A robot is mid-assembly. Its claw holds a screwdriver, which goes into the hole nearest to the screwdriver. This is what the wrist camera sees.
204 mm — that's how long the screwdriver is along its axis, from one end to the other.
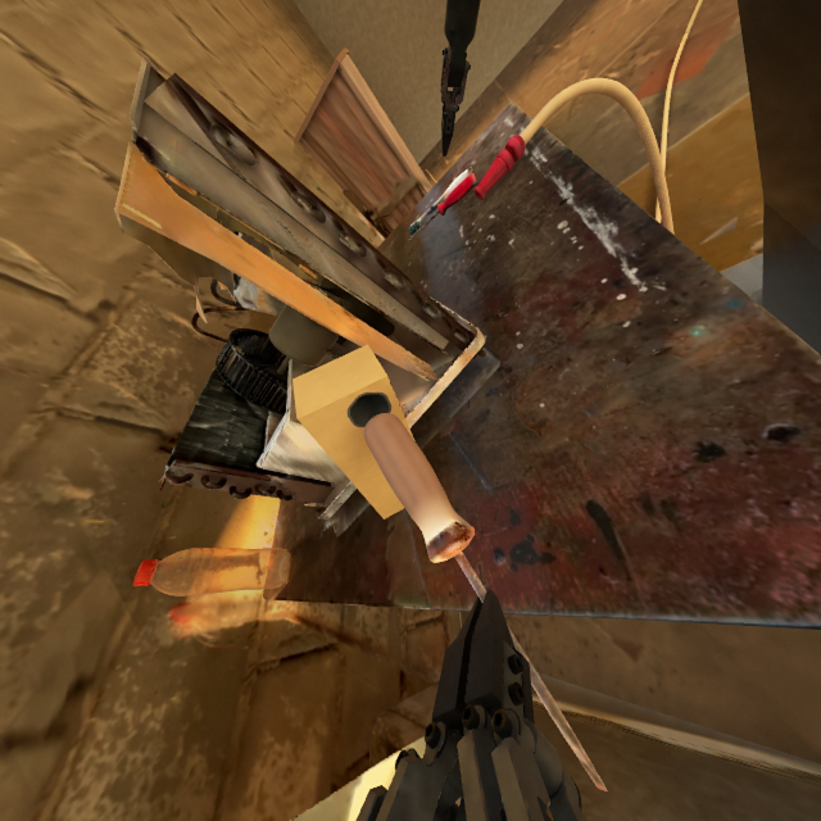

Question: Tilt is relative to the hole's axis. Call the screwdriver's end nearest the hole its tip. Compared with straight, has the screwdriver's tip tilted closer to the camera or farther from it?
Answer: Closer to the camera.

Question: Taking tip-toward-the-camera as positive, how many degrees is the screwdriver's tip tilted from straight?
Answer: 16.8 degrees

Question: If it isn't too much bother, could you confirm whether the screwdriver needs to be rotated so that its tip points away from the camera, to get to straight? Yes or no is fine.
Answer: Yes

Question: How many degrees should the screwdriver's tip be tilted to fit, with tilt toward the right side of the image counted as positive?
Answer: 6.2°

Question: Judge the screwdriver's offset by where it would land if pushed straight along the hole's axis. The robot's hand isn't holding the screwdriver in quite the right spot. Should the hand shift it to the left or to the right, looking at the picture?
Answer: It should shift it to the left.

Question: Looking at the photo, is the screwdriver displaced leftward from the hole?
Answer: No

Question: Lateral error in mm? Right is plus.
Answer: 2 mm
